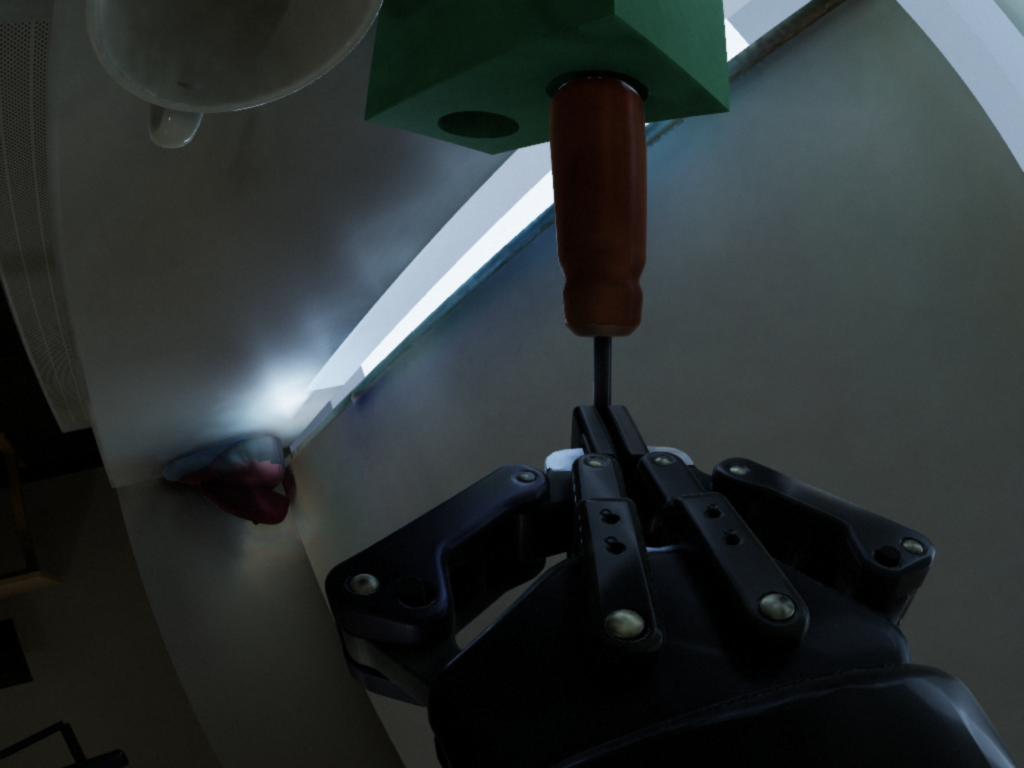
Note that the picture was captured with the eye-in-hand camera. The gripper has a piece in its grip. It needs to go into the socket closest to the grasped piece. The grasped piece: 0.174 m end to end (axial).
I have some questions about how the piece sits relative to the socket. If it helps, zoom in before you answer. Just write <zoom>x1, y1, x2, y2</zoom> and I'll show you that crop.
<zoom>420, 0, 930, 510</zoom>
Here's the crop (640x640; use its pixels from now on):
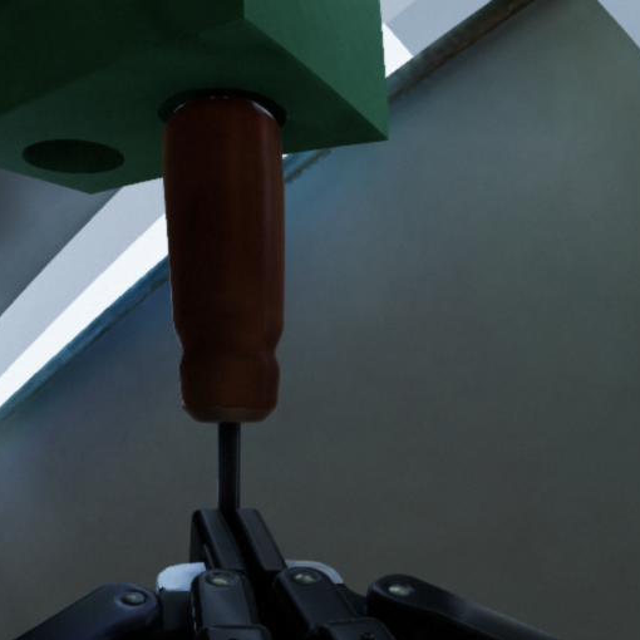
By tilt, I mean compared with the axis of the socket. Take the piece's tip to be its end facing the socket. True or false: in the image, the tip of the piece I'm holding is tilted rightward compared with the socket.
False
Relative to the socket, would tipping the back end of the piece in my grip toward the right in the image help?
No
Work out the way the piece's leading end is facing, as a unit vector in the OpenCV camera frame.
[0.00, -1.00, -0.04]
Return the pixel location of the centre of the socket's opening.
(222, 115)
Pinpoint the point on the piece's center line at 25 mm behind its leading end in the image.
(224, 198)
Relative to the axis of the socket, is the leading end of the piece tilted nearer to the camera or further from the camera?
Further
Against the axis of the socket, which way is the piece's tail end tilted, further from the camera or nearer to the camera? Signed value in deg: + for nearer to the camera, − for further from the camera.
5
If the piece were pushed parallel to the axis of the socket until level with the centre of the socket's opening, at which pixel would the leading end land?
(220, 108)
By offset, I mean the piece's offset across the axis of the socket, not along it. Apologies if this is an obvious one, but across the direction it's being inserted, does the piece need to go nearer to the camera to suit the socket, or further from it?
further
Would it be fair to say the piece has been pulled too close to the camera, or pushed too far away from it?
pulled
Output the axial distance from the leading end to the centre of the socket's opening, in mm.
4.0 mm
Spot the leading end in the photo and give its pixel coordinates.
(220, 120)
